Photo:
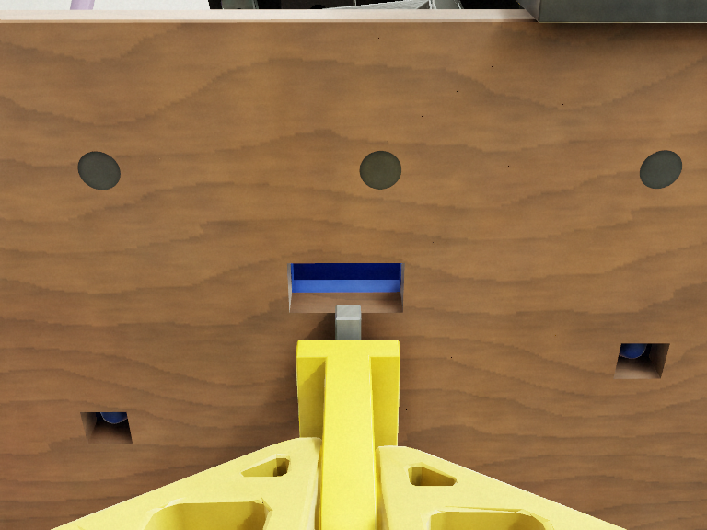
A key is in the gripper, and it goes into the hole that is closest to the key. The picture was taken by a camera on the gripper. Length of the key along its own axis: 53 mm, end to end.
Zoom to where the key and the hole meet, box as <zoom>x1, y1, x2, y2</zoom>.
<zoom>120, 130, 520, 530</zoom>
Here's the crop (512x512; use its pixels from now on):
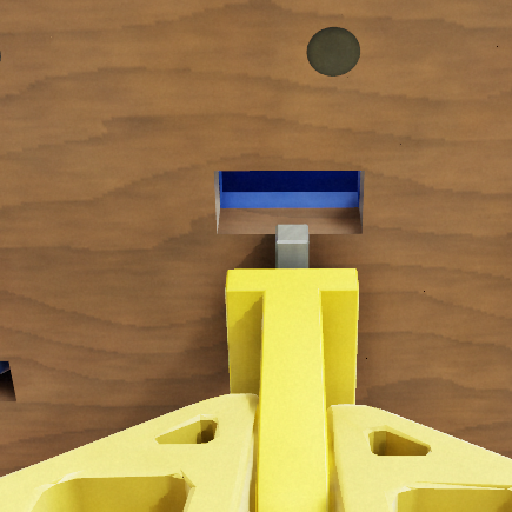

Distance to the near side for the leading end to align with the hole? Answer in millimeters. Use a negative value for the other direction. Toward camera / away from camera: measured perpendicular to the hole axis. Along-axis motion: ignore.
+10.6

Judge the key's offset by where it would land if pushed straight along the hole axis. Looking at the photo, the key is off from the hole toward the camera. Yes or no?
No

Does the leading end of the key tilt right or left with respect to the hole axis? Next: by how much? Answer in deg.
0°

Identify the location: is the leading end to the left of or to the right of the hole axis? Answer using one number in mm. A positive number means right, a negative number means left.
+0.4

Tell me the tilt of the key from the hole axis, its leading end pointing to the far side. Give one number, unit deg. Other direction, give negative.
+1

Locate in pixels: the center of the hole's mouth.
[289, 202]

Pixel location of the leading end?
[292, 275]

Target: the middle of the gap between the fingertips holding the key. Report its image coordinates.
[293, 451]

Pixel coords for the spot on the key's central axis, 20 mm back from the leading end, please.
[292, 384]

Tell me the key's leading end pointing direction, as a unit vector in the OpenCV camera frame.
[-0.01, -0.50, 0.86]

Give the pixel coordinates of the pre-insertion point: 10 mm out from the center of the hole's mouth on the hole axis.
[289, 250]

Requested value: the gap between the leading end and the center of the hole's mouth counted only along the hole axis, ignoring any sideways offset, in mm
0.7

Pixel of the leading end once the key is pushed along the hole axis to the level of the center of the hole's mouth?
[292, 272]

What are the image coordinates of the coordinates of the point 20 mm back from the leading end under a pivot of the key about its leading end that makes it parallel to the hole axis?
[292, 386]
